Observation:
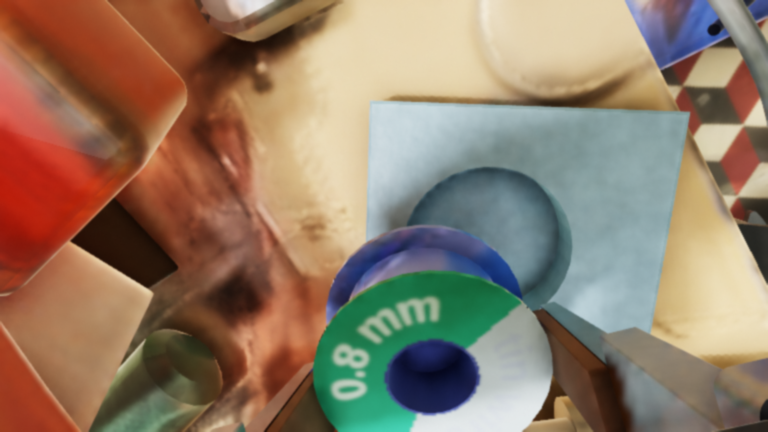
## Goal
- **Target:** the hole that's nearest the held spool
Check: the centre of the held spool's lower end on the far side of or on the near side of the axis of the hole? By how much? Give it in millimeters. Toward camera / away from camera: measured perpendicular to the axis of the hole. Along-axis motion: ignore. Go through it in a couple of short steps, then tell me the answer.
Leading end at (423, 313), hole at (486, 250)
Gap along the axis ≈ 33.1 mm
Pushed straight in, it lands at (424, 275)
Its miss has a component of 14.1 px to the far side
Scale that way ≈ 2.68 px/mm
Offset = 14.1 / 2.68 = 5.3 mm
=> far side, 5.3 mm

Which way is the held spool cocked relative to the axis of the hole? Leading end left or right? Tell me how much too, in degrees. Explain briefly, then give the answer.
Leading end at (423, 313)
20 mm back along its center line: (429, 359)
If it were straight, that would be at (423, 348)
The difference has a component of 4.0 px right
At about 3.99 px/mm, that's 4.0 / 3.99 = 1.0 mm
Its rear end leans asin(1.0 / 20) = 3° that way, so its leading end points left
=> left, 3 deg

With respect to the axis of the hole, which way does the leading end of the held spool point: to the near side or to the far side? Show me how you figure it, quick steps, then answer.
If it were straight, the held spool would be seen about 25° from end-on
It's seen about 34° from end-on
Its rear end leans 34 - 25 = 9° to the far side, so its leading end points to the near side
=> near side
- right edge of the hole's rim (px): (571, 235)
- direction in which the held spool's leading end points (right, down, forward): [0.00, -0.37, 0.93]
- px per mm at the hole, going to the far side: 2.7
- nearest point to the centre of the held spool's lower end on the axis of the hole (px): (500, 284)
